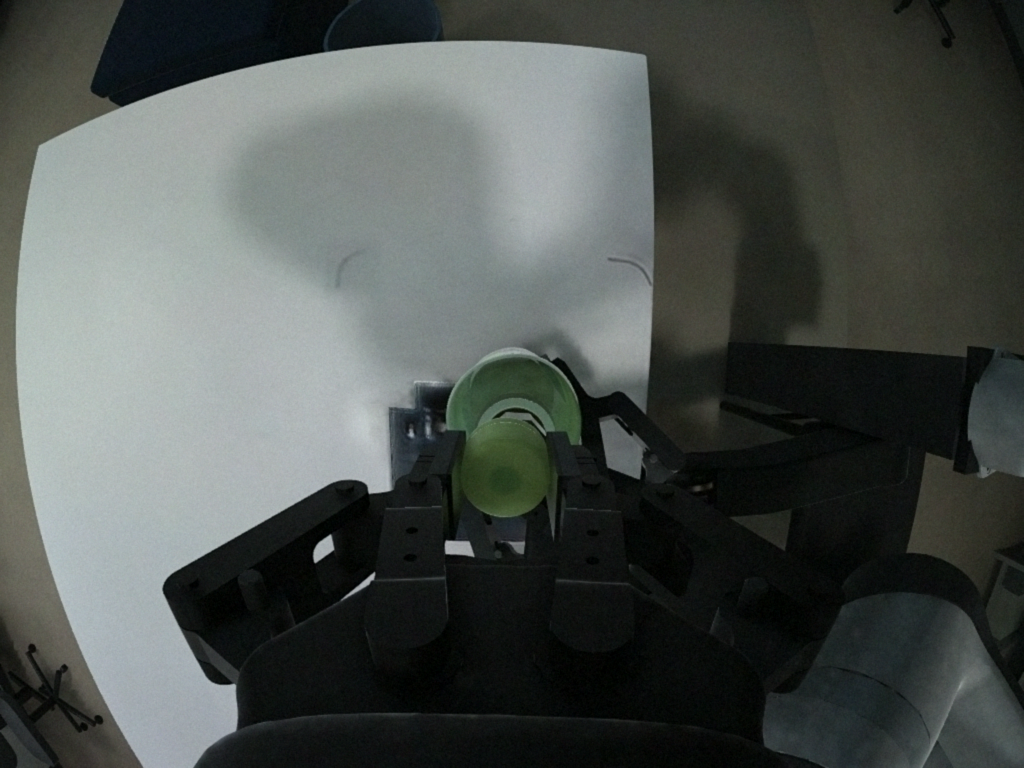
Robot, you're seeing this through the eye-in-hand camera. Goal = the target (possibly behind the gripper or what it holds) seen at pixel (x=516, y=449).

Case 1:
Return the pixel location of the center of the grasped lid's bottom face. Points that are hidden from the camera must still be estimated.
(505, 456)
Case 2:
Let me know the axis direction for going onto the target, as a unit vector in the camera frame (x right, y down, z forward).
[-0.02, -0.10, 0.99]
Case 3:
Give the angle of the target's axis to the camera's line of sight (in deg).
14 degrees
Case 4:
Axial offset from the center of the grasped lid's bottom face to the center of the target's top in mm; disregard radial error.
Unclear from nearly end-on: about 0 to 14 mm. A look from the side would help.
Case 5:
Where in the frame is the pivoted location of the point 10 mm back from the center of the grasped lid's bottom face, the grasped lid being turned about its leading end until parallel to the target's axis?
(505, 464)
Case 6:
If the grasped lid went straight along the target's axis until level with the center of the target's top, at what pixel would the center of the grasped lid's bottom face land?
(505, 449)
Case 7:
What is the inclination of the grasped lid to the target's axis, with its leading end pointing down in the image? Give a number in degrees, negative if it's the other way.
-10
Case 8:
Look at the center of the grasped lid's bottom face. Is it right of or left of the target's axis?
Left
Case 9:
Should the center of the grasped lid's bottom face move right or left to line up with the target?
Right
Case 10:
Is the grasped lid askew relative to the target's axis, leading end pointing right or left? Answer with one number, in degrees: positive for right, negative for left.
1
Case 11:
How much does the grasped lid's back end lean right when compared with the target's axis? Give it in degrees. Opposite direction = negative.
-1
